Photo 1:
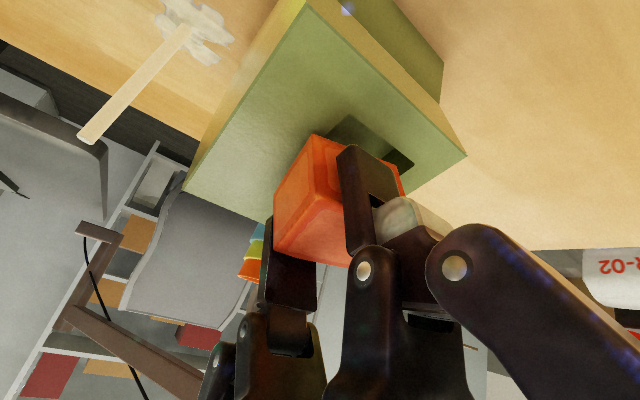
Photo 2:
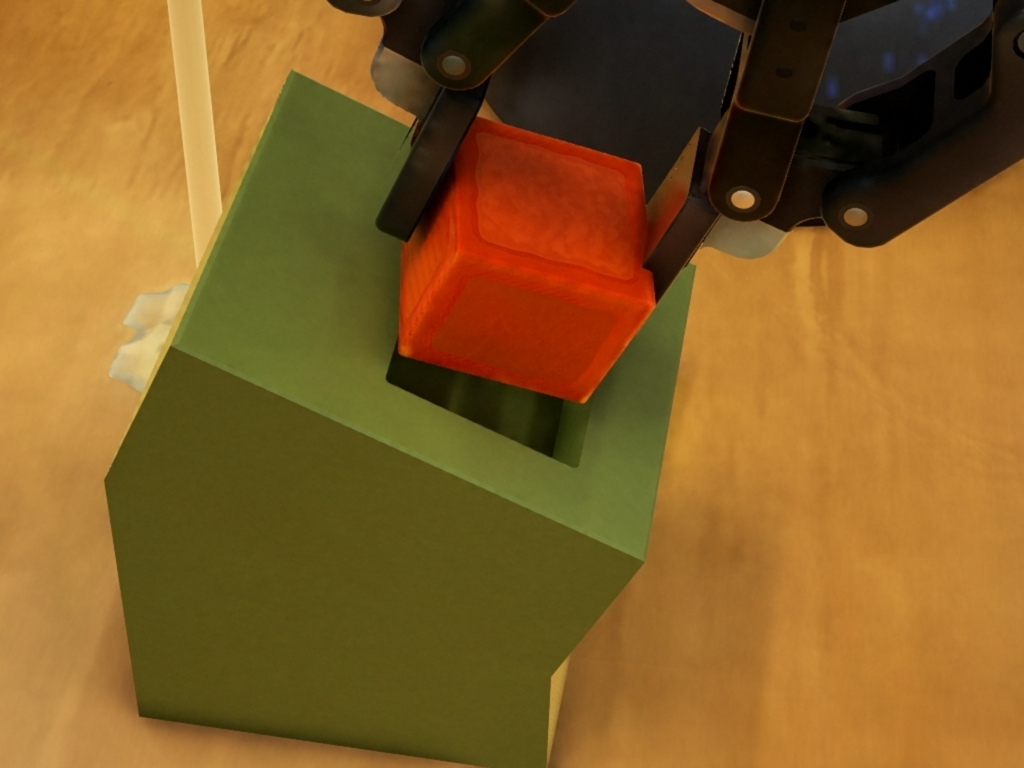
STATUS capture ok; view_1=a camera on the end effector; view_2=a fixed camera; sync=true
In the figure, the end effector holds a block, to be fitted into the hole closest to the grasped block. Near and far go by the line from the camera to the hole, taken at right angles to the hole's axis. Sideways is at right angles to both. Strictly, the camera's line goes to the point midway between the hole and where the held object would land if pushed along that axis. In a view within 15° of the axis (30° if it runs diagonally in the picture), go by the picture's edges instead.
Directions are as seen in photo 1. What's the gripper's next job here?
Swing the block's back end 3 degrees closer to the camera, pivoting on its leading end. Turn it 12 degrees clockwise, as seen from its back end. Move the block 0.0076 m right. Then guide it straight in.
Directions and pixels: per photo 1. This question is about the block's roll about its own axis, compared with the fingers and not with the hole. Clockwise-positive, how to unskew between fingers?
+12°
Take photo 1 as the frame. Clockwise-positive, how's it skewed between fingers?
-12°
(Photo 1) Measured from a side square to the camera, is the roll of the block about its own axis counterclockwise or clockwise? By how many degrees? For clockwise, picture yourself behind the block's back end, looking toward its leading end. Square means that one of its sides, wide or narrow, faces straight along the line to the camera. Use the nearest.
Clockwise, 33 degrees
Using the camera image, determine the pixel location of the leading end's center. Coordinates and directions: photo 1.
(332, 180)
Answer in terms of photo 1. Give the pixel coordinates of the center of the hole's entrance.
(349, 169)
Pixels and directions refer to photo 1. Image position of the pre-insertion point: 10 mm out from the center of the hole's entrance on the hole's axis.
(351, 187)
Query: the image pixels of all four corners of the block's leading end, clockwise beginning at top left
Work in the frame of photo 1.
(310, 131), (397, 164), (347, 214), (272, 194)
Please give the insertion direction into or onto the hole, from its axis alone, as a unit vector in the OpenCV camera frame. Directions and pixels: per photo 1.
[-0.02, -0.75, 0.66]
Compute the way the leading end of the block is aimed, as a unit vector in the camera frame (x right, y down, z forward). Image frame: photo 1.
[-0.05, -0.78, 0.62]
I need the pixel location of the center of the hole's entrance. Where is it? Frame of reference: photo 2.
(500, 353)
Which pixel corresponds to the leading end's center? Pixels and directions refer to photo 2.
(491, 303)
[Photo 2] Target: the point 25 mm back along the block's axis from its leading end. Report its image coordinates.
(546, 216)
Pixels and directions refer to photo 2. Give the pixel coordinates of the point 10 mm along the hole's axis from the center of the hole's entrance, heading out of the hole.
(523, 318)
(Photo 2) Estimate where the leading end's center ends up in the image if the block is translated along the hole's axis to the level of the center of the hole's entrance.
(480, 321)
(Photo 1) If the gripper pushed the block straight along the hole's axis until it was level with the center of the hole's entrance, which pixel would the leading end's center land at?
(331, 171)
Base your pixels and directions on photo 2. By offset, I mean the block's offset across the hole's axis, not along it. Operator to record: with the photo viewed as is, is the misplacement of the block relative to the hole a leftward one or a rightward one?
Leftward
